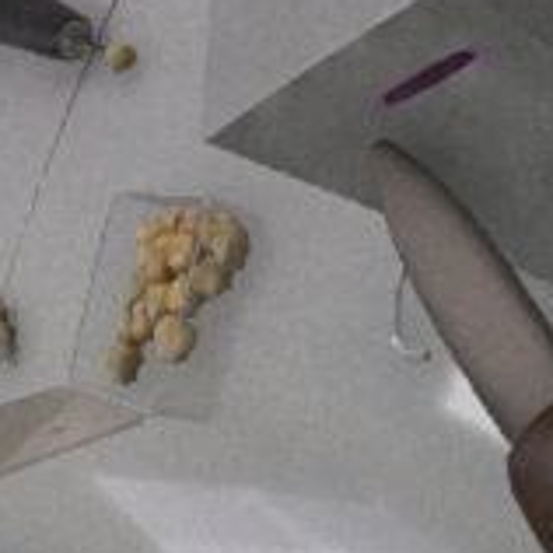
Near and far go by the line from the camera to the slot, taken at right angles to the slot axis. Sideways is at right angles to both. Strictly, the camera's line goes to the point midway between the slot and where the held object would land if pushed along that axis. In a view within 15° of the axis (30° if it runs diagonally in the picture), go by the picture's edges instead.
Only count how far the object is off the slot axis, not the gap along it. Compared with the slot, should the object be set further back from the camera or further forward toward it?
Further forward

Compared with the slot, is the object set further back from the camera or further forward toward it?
Further back

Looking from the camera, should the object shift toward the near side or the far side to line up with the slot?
Near side

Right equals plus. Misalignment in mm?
-6.4 mm

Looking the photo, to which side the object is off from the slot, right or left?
Left

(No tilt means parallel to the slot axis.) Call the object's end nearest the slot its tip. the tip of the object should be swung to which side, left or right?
right

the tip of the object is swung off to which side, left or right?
left

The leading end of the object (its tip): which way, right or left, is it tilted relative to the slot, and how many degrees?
Left, 24°
